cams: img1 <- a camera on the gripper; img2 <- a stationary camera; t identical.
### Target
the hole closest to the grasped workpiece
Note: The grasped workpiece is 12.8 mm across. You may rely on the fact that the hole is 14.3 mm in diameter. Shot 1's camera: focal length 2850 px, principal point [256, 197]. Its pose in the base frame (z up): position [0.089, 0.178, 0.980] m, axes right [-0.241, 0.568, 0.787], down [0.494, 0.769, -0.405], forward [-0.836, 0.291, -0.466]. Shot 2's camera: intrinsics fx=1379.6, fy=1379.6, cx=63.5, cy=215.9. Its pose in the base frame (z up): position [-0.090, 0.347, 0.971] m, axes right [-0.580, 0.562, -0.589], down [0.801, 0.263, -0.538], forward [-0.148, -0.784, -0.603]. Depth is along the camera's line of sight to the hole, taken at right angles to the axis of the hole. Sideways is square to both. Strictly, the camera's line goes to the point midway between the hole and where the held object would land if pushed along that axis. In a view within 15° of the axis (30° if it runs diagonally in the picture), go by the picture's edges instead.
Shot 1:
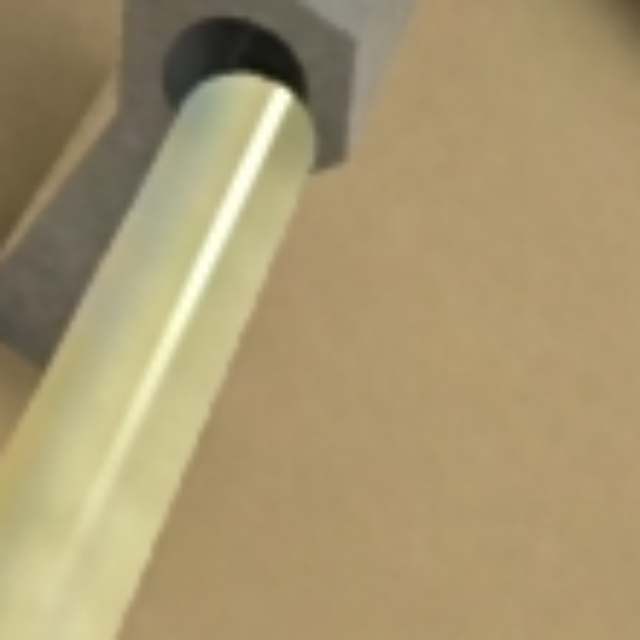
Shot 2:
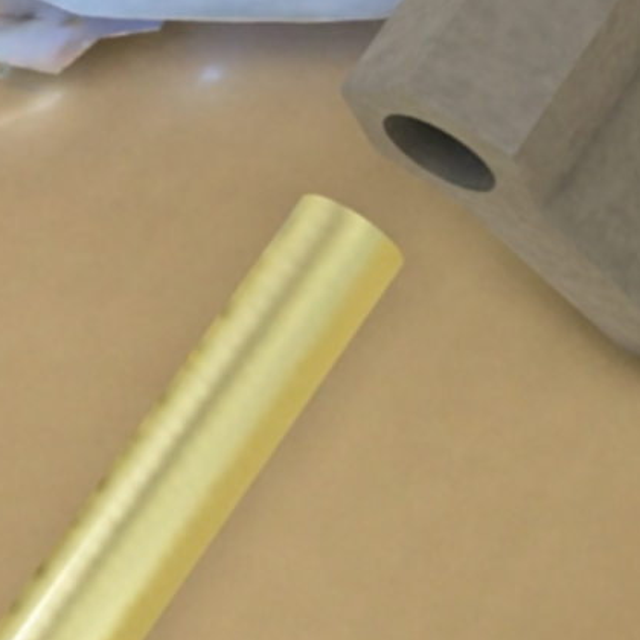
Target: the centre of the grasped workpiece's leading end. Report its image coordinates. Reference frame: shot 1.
[246, 137]

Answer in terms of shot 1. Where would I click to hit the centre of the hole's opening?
[233, 84]

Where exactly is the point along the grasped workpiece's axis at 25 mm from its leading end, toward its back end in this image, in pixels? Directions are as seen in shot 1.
[180, 279]

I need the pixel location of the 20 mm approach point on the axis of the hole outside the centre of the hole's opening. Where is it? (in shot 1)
[178, 187]

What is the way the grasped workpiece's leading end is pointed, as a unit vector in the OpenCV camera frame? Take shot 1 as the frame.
[0.22, -0.49, 0.85]

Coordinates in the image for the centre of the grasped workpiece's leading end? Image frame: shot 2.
[352, 231]

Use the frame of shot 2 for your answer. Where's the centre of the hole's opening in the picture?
[438, 153]

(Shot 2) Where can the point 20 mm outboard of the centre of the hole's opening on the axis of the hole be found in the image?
[340, 297]

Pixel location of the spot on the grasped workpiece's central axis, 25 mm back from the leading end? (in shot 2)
[219, 419]

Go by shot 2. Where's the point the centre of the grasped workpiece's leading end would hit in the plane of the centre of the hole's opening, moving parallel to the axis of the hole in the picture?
[422, 127]

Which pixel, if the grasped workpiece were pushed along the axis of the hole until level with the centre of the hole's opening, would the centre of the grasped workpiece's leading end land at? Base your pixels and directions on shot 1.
[283, 66]

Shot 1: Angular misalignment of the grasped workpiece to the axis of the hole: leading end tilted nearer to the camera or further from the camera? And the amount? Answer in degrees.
further, 1.1 degrees

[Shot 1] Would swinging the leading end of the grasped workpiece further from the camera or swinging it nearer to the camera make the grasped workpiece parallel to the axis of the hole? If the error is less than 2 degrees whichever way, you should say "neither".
neither

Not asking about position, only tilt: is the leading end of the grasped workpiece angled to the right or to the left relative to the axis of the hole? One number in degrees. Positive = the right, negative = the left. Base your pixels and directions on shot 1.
-1.1

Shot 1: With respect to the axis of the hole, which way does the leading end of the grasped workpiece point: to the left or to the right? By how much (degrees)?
left, 1.1 degrees

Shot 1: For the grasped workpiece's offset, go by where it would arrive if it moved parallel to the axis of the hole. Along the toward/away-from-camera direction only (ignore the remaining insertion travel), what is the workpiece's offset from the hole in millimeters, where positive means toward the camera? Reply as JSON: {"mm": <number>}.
{"mm": 4}

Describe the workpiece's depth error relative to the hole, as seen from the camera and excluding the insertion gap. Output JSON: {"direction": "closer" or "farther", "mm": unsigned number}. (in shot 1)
{"direction": "closer", "mm": 4}
